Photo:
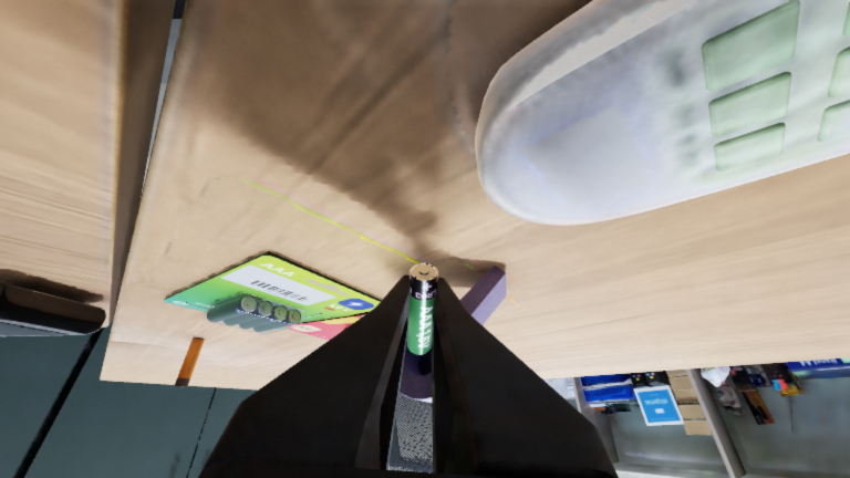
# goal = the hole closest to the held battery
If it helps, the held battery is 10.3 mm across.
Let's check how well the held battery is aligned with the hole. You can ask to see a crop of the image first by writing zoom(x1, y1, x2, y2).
zoom(350, 280, 470, 400)
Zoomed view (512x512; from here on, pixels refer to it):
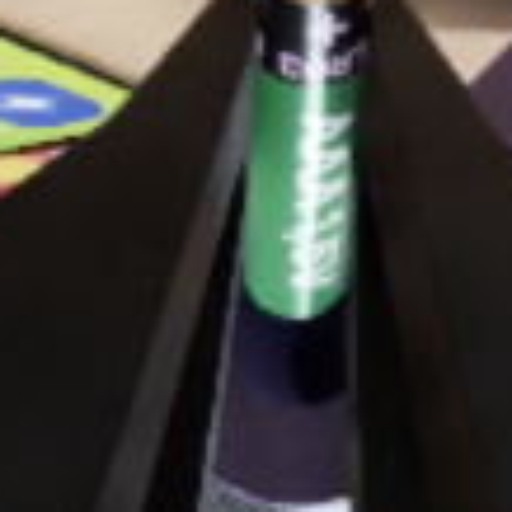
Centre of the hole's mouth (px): [302, 323]
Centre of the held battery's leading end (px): [294, 277]
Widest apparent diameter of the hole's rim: 161 px
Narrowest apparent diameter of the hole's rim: 146 px
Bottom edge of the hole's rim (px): [302, 406]
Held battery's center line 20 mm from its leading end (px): [303, 149]
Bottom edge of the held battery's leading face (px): [294, 321]
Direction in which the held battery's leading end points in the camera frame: [-0.05, 0.81, 0.59]
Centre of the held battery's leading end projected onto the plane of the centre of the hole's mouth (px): [304, 285]
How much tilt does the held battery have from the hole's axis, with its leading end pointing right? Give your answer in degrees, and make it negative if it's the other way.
-15.2
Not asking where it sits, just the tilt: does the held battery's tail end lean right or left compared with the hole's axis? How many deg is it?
15.2° right
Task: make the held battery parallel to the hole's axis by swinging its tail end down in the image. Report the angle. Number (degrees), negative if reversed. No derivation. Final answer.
23.7
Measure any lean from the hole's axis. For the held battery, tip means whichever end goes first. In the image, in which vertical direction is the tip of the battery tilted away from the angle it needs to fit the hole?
Down
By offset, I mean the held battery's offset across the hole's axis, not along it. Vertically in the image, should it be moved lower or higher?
Lower
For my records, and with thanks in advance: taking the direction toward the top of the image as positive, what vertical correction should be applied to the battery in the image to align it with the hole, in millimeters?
-4 mm
